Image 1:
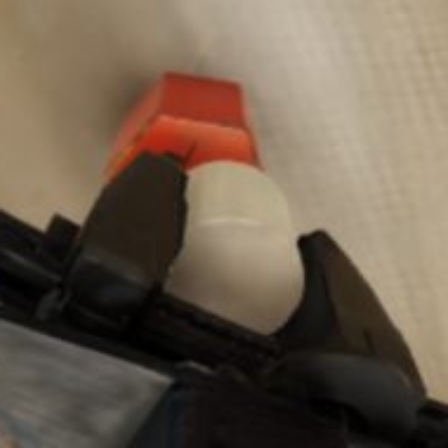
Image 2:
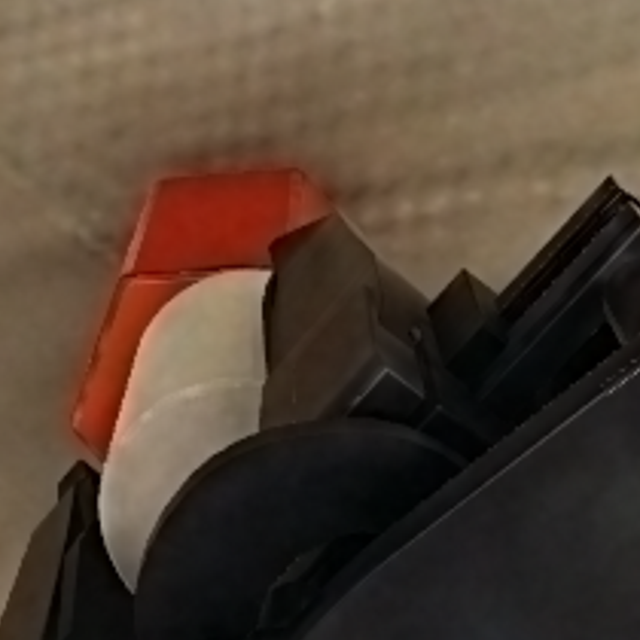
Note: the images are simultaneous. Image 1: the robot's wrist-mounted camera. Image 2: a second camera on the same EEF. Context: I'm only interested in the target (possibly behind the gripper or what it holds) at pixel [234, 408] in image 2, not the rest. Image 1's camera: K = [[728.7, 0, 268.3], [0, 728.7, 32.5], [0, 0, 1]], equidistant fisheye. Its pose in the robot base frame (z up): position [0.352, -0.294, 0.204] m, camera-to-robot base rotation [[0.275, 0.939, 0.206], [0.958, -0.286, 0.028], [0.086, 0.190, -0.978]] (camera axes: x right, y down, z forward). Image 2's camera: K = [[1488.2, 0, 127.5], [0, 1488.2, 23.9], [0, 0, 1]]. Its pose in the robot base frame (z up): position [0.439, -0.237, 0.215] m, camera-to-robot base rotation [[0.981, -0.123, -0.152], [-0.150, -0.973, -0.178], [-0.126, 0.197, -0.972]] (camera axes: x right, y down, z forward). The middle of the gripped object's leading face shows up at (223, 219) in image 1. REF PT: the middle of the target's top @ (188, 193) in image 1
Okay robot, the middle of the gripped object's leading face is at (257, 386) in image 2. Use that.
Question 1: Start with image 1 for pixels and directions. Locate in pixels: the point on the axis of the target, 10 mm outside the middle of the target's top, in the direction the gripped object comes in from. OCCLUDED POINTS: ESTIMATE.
(187, 211)
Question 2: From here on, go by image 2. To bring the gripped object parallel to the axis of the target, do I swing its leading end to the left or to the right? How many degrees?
right, 0.5°
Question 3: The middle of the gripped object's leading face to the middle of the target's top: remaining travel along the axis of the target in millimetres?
10.2 mm
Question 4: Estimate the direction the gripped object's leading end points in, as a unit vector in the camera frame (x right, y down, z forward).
[0.12, -0.20, 0.97]
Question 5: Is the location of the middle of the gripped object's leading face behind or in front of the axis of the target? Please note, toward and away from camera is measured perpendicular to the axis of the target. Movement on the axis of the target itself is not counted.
in front
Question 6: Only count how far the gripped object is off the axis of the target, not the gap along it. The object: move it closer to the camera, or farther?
Farther
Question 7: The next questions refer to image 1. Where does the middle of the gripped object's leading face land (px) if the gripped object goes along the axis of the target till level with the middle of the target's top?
(222, 201)
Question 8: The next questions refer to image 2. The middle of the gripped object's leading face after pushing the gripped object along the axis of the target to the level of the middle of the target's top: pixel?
(260, 350)
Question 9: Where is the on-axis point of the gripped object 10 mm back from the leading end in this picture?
(254, 426)
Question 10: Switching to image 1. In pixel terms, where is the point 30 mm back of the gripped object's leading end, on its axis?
(228, 286)
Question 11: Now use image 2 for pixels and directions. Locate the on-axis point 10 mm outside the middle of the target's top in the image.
(229, 445)
